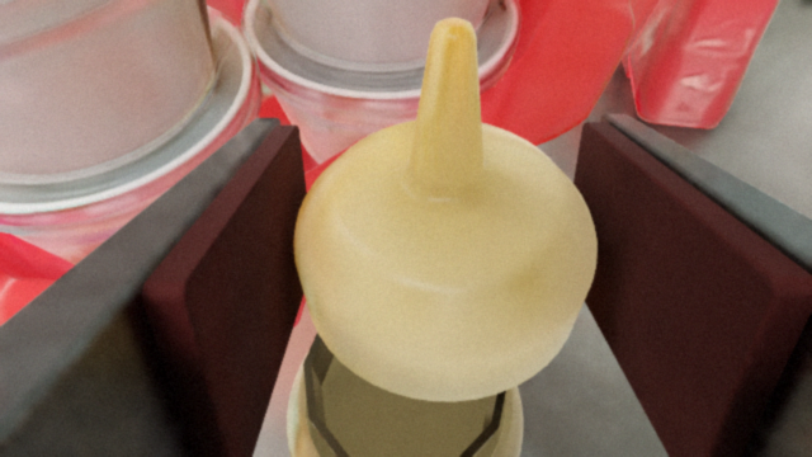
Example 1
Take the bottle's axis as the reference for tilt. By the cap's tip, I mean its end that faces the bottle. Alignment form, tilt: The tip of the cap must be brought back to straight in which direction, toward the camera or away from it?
The tip must be brought back 7.4° away from the camera.
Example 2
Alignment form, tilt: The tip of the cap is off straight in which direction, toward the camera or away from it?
The tip is off straight by 7.4° toward the camera.
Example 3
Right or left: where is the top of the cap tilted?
left
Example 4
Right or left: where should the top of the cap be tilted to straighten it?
right
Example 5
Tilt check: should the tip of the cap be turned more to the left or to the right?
left
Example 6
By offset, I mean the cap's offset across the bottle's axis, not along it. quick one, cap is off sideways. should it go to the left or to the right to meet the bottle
to the left
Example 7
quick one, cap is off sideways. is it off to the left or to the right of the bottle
to the right
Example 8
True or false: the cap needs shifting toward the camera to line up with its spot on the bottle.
True
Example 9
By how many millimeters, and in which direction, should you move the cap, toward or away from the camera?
10 mm toward the camera
